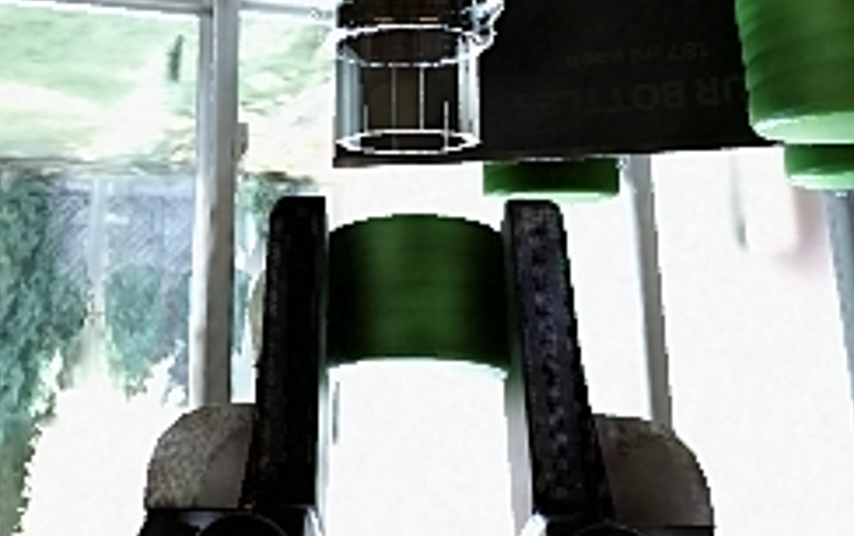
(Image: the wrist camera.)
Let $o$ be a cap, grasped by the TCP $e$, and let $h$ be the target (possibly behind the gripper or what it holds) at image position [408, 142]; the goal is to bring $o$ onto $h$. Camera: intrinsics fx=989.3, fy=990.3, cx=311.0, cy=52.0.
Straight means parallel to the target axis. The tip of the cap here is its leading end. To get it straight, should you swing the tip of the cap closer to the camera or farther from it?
closer

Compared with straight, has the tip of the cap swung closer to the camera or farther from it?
farther
